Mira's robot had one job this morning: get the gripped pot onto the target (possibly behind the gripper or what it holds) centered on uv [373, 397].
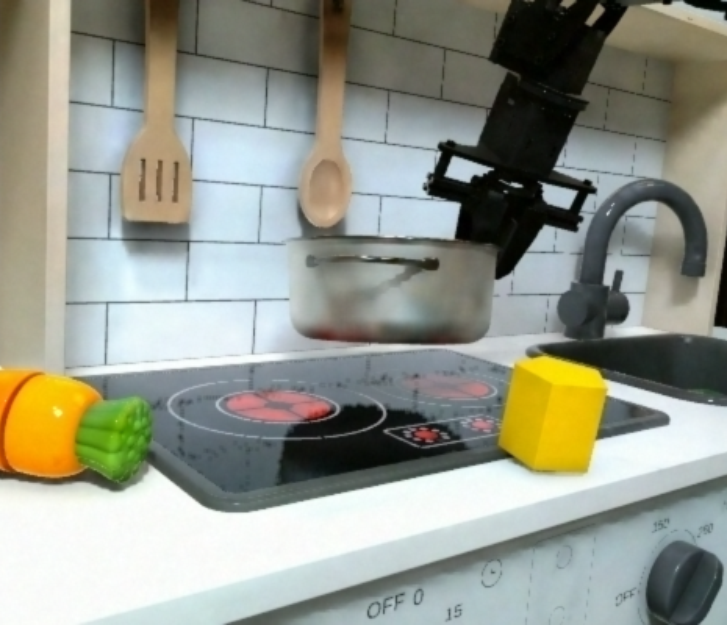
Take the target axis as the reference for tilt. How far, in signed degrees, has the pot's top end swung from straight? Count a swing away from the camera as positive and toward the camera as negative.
+8°
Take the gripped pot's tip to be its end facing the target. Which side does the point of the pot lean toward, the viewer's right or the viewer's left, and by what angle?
The viewer's right, 3°
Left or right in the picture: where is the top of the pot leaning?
Left
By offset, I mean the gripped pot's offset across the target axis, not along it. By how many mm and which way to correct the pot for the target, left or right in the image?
6.2 mm left
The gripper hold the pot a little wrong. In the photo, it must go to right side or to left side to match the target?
Left side
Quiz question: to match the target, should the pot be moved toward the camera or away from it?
Toward it
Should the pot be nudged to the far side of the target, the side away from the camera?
No
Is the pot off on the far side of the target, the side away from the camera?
Yes
